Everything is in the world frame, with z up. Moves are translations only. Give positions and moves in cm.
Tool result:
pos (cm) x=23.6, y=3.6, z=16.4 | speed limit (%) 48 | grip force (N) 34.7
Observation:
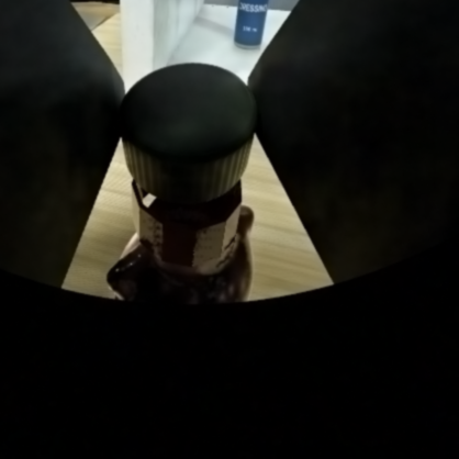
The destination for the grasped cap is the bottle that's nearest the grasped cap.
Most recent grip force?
34.7 N
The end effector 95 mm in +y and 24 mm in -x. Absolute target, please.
x=21.2, y=13.1, z=16.4
